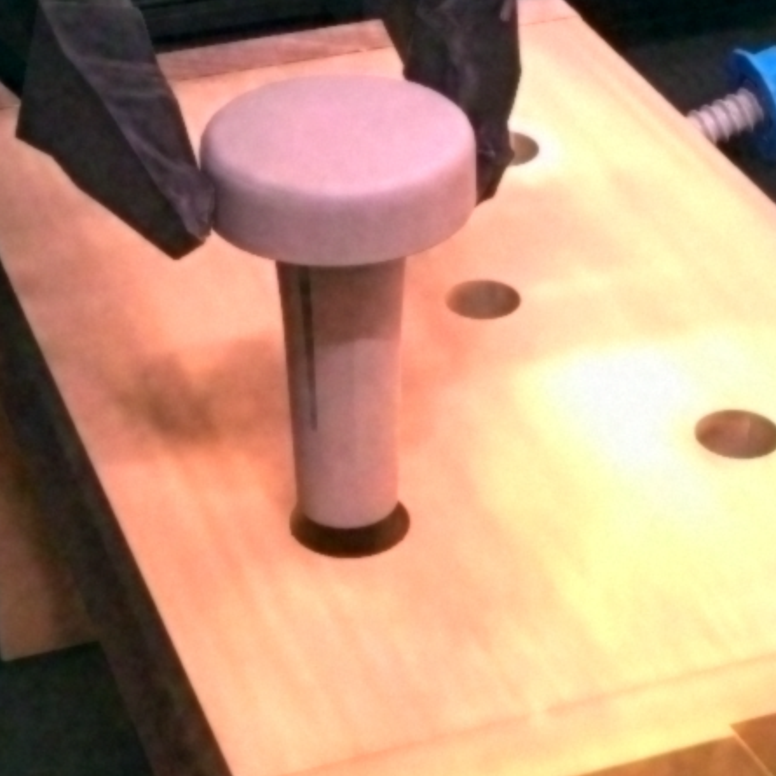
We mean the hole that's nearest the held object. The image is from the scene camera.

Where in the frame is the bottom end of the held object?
x=347, y=500

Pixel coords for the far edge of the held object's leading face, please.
x=347, y=470

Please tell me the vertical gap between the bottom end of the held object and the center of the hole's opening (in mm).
2 mm

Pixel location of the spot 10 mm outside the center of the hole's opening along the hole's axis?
x=348, y=461

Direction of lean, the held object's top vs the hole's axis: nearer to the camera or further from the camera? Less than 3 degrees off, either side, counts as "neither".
neither

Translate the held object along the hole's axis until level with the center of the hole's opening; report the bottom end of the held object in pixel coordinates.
x=347, y=513

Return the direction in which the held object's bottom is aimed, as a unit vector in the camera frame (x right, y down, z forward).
[0.03, 0.81, 0.58]

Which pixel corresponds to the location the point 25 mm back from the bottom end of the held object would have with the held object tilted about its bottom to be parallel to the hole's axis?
x=345, y=344

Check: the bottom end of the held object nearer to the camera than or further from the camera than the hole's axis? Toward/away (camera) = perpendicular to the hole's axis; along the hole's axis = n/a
Further

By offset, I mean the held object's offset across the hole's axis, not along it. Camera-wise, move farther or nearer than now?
Nearer

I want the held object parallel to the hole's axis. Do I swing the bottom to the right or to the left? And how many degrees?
Left, 1 degree
